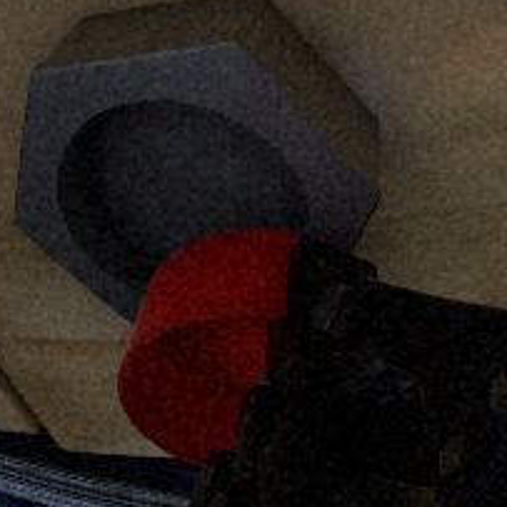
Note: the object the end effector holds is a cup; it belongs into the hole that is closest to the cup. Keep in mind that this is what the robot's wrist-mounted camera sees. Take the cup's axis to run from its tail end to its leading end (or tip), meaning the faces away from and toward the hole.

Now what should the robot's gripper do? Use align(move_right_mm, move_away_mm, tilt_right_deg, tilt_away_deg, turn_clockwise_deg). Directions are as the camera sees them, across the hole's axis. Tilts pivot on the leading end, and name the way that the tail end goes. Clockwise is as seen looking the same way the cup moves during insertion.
align(-30.9, -25.6, -4, 2, 0)
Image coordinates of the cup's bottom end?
[265, 315]
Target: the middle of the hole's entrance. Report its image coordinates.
[178, 216]
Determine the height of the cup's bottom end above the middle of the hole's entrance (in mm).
4.2 mm
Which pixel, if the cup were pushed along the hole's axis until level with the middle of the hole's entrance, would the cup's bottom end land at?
[267, 305]
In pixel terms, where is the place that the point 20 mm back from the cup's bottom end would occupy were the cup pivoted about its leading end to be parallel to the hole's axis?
[256, 367]
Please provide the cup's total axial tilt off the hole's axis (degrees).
5°
